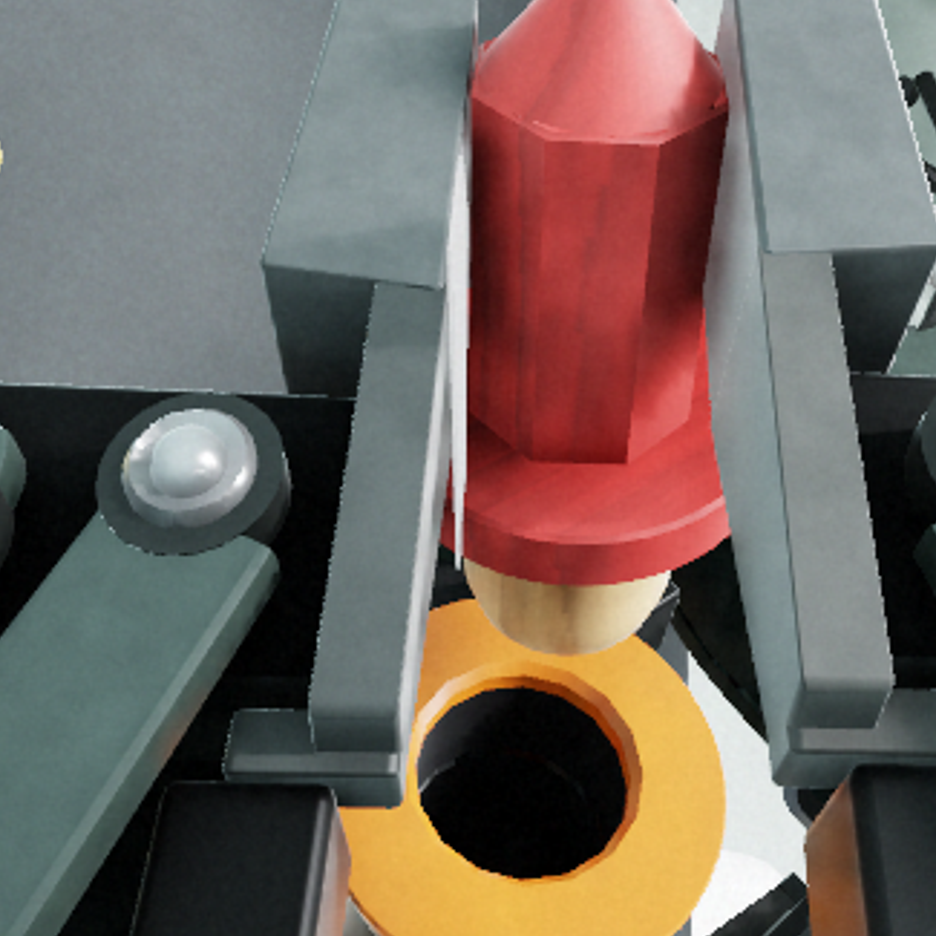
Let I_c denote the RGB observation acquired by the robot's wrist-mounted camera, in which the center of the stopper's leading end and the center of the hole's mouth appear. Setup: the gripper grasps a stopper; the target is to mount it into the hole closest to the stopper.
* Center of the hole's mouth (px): [526, 764]
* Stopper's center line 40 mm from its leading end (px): [602, 66]
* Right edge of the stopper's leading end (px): [661, 597]
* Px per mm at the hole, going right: 15.0
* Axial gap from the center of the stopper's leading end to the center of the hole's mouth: 8.9 mm
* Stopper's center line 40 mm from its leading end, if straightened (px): [702, 68]
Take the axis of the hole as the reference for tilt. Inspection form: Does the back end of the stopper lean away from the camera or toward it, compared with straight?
The back end leans 3° toward the camera.
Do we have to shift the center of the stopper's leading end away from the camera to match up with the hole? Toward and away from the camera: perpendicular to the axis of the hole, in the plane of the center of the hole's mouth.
No
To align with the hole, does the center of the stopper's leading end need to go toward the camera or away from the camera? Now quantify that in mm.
Toward, 8.2 mm
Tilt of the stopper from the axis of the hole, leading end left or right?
Right
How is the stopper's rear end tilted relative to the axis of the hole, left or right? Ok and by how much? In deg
Left, 7°
